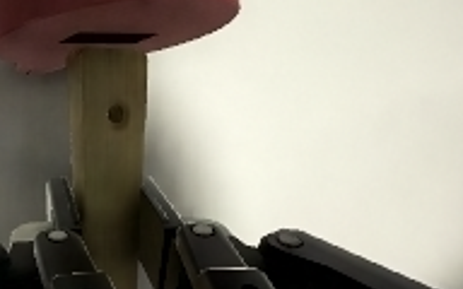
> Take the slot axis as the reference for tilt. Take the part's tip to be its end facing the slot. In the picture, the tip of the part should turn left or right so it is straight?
left

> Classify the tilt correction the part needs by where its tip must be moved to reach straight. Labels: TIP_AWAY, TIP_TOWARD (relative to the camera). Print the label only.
TIP_AWAY
